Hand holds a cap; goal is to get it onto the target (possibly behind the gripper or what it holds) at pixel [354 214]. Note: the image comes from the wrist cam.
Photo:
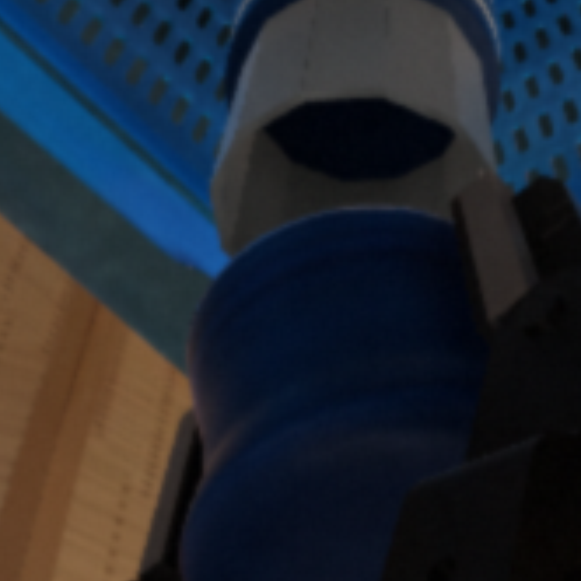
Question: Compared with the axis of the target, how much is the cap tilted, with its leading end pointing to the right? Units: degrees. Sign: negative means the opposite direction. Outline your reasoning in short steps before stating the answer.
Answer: Leading end at [357, 351]
20 mm back along its center line: [381, 456]
If it were straight, that would be at [353, 466]
The difference has a component of 28.1 px to the right
At about 8.13 px/mm, that's 28.1 / 8.13 = 3.5 mm
Its back end leans asin(3.5 / 20) = 10° that way, so its leading end points to the left
So: -10

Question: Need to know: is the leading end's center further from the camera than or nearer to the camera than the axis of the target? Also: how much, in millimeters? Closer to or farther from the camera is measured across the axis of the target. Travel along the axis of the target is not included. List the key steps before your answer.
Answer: Leading end at [357, 351], target at [354, 214]
Gap along the axis ≈ 13.9 mm
Pushed straight on, it lands at [360, 284]
Its miss has a component of 70.1 px further from the camera
Scale that way ≈ 5.4 px/mm
Offset = 70.1 / 5.4 = 13.0 mm
So: further, 13.0 mm

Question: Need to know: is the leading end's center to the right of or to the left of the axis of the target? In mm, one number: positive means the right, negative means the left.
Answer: 1.4

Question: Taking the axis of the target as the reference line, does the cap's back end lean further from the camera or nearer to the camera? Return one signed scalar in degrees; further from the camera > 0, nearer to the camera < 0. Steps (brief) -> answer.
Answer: If it were straight, the cap would be seen about 45° from end-on
It's seen about 41° from end-on
Its back end leans 45 - 41 = 4° nearer to the camera, so its leading end points further from the camera
So: -4

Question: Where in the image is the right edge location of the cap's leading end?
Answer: [520, 340]

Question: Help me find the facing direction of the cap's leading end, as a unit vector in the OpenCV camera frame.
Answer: [-0.17, -0.70, 0.70]

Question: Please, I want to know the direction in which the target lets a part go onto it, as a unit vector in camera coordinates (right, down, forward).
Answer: [0.00, -0.76, 0.66]
